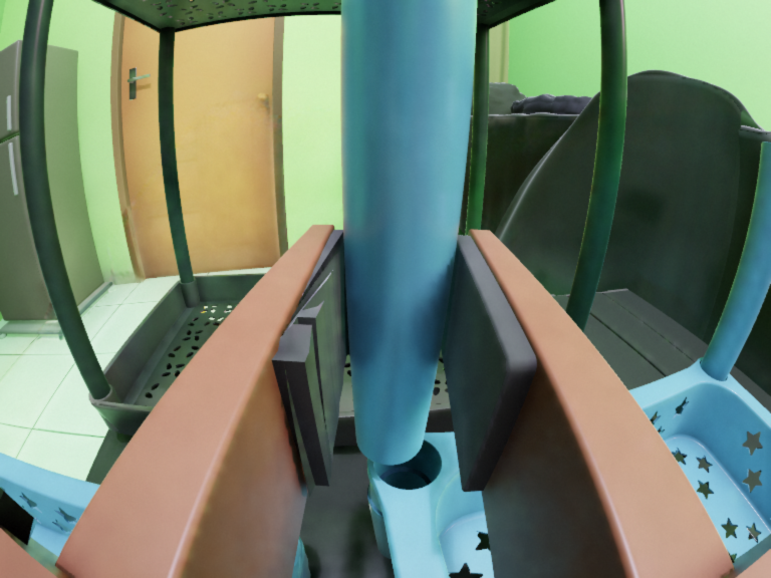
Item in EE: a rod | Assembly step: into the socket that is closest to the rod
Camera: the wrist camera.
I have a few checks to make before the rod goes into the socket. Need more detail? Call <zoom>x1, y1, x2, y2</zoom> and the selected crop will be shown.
<zoom>280, 200, 590, 510</zoom>
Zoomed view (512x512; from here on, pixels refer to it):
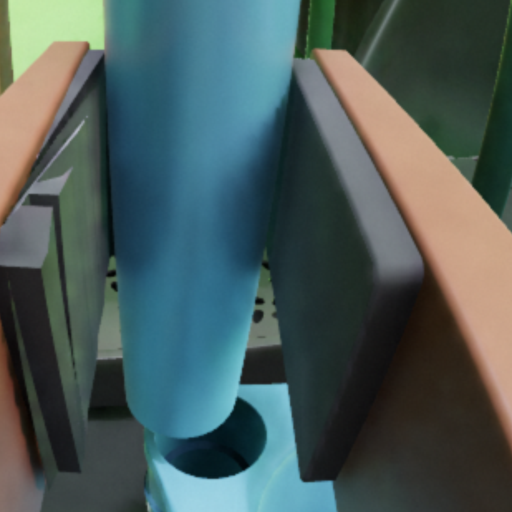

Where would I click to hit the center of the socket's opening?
[210, 431]

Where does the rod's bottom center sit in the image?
[180, 396]

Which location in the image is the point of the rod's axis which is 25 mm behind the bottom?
[187, 285]

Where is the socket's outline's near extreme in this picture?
[207, 478]

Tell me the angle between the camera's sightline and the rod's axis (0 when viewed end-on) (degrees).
36

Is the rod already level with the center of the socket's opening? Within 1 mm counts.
No

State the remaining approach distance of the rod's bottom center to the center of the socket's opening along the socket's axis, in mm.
10 mm

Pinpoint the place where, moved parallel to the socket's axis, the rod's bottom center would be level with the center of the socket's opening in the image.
[178, 430]

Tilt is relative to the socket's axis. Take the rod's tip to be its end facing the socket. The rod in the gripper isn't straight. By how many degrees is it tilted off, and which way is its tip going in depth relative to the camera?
2°, tip away from the camera

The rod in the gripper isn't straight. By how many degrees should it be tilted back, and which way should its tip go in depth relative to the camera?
2°, tip toward the camera

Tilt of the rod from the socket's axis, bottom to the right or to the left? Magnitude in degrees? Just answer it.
0°
